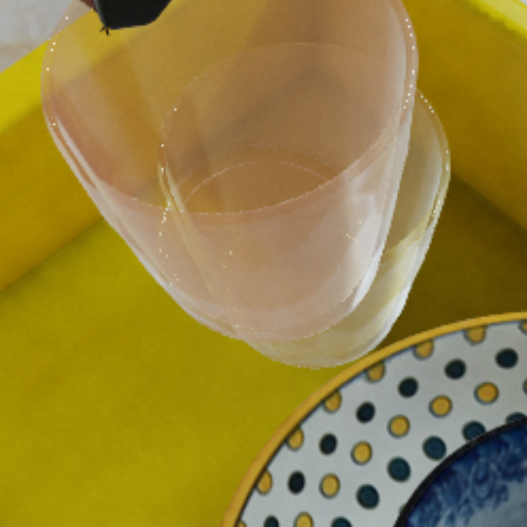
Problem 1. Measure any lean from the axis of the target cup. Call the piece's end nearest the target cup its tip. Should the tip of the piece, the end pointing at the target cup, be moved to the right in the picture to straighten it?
No

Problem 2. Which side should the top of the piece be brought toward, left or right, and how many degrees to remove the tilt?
Right, 3°

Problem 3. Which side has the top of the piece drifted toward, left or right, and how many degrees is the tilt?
Left, 3°

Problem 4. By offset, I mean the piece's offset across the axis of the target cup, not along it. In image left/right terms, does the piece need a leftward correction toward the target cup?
No

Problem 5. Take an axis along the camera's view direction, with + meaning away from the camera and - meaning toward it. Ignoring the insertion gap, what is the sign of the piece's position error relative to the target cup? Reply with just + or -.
-
